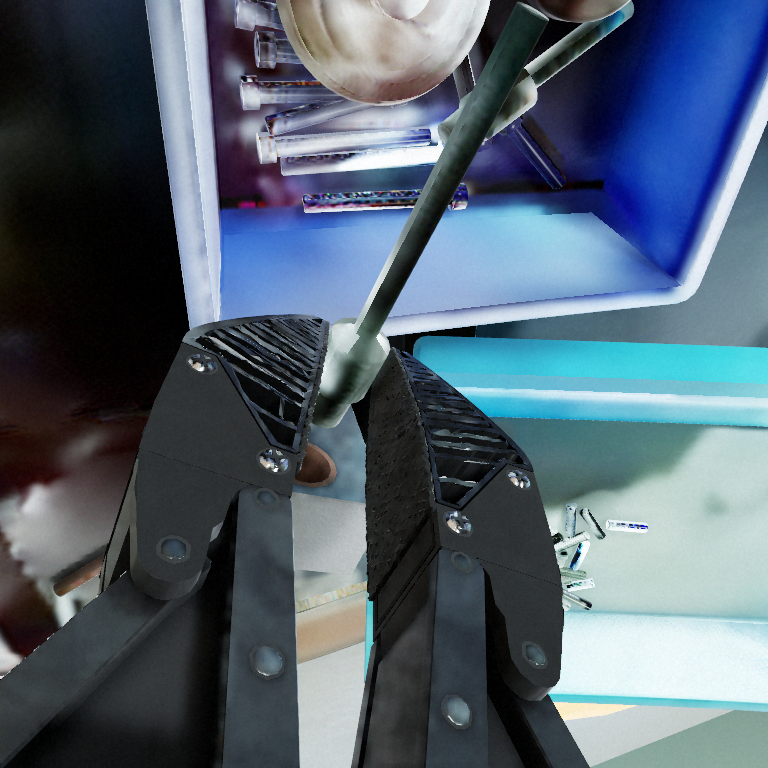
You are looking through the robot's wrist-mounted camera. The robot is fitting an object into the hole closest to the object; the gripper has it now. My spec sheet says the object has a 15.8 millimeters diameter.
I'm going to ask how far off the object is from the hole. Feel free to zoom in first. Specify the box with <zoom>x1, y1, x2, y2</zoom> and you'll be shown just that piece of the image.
<zoom>120, 140, 540, 560</zoom>
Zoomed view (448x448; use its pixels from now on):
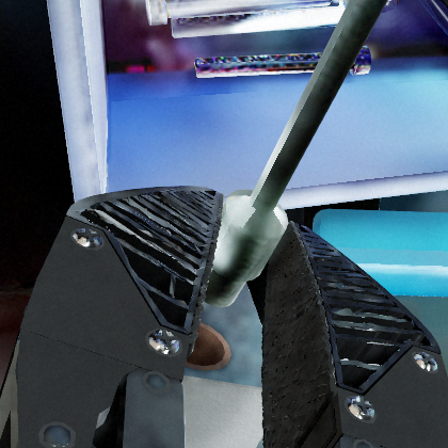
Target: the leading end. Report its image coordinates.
x=216, y=291
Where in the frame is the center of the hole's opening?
x=193, y=342
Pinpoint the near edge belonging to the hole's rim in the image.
x=184, y=361
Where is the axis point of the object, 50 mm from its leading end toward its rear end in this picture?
x=290, y=148
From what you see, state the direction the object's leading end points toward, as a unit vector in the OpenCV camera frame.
[-0.39, 0.65, 0.65]
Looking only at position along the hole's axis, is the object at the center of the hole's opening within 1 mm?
No
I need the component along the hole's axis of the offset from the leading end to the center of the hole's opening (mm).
20.5 mm
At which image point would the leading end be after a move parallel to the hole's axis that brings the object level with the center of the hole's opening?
x=189, y=348
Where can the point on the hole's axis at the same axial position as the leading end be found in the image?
x=219, y=285
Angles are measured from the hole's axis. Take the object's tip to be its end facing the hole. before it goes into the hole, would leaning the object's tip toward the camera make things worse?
no
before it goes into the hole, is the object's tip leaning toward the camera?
no
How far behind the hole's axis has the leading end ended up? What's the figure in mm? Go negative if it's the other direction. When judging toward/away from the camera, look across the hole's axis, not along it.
-3.3
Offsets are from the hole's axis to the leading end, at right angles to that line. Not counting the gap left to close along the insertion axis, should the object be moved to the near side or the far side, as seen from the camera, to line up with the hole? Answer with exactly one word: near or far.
far
